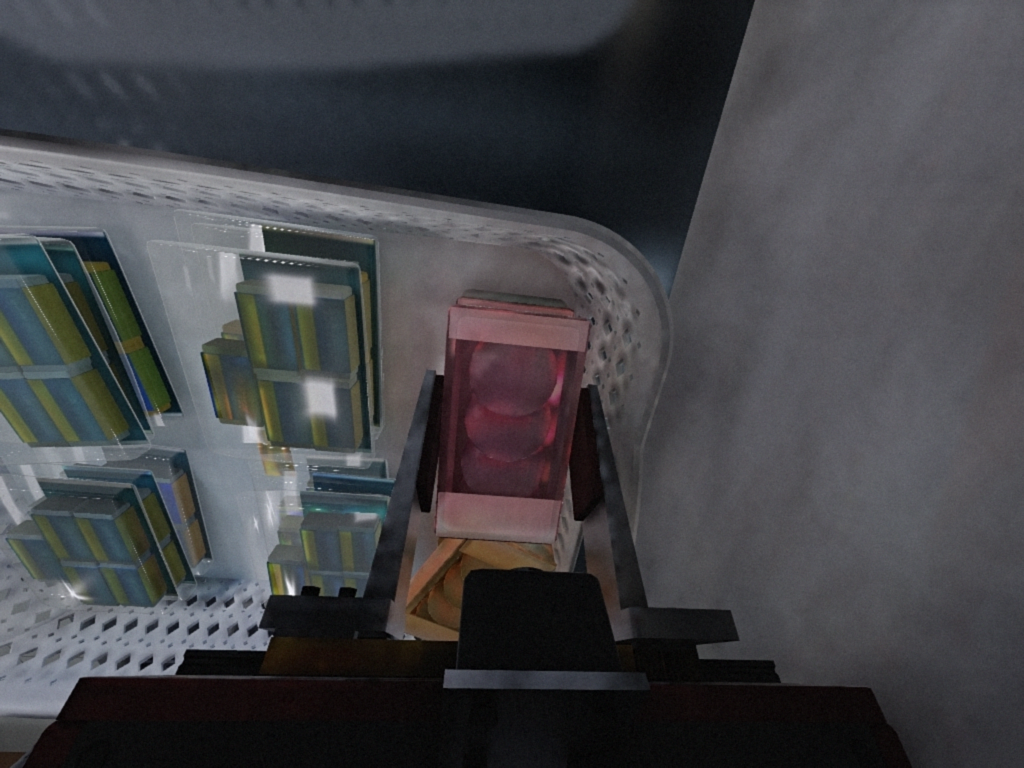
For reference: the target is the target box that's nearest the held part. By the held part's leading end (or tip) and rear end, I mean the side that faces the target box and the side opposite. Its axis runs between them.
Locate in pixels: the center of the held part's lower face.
(505, 416)
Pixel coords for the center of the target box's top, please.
(504, 401)
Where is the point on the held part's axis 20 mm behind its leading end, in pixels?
(507, 434)
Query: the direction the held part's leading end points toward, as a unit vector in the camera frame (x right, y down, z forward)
[-0.04, -0.25, 0.97]
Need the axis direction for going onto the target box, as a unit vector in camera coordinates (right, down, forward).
[-0.02, -0.43, 0.90]
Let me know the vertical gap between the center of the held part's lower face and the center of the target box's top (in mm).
14.1 mm
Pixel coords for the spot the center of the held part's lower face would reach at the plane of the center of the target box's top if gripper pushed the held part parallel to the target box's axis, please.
(505, 400)
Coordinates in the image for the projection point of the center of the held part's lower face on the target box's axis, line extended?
(504, 416)
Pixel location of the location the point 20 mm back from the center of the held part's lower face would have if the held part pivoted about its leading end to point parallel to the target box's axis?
(506, 443)
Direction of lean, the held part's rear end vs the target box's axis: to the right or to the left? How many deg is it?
right, 1°
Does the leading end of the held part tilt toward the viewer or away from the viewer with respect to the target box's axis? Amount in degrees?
away, 11°
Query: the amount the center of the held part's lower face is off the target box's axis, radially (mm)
0.4 mm
